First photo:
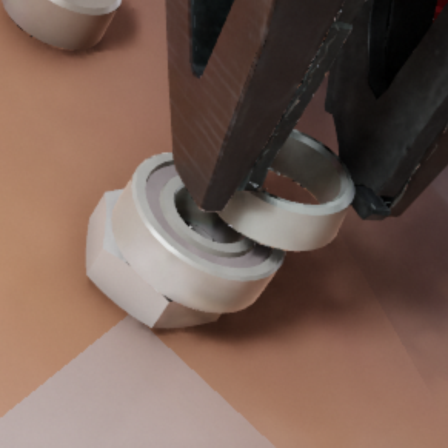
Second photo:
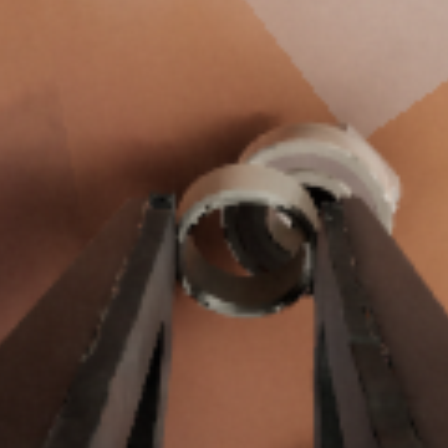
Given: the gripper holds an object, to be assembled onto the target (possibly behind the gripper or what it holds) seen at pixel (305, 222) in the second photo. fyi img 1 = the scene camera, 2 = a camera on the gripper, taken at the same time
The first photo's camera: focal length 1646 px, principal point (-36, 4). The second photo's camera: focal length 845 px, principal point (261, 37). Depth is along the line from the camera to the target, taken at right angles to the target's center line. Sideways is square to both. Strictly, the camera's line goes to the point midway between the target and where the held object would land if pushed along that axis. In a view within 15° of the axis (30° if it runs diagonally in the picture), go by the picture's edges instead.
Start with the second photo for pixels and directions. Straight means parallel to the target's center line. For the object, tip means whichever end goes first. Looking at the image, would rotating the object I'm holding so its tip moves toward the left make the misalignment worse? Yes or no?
Yes
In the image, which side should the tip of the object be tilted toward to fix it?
Right
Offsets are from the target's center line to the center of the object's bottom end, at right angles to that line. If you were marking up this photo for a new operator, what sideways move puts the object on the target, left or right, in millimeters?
Right, 7 mm
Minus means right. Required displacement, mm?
-7 mm
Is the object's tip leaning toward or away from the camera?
It's leaning toward the camera.
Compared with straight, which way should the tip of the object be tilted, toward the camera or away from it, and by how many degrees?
Away from the camera, 4.8°
